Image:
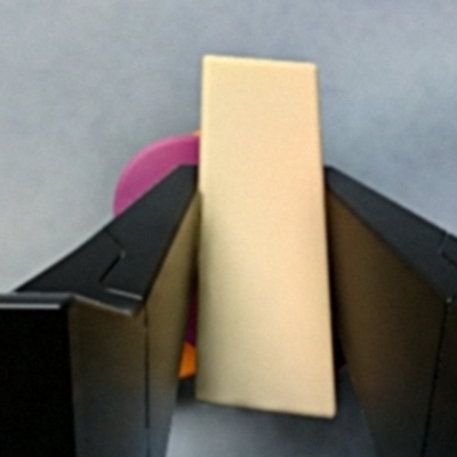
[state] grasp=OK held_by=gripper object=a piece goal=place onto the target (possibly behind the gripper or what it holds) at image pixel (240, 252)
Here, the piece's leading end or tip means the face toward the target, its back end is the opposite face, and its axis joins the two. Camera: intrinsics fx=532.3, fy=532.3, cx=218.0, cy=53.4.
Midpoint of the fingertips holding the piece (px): (246, 189)

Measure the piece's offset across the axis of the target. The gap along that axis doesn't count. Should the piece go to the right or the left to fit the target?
It should go to the left.

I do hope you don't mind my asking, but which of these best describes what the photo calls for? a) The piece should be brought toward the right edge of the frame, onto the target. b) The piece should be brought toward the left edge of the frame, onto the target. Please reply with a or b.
b
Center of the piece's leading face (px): (251, 218)
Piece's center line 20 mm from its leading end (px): (263, 221)
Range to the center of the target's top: 12.0 cm

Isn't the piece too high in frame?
Yes

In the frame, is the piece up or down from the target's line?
It's up from the line in the frame.
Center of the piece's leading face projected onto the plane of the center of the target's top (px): (251, 218)

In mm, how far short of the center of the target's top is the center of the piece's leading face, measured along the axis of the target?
Can't tell exactly from nearly end-on: about 0 to 12 mm. A side view would settle it.
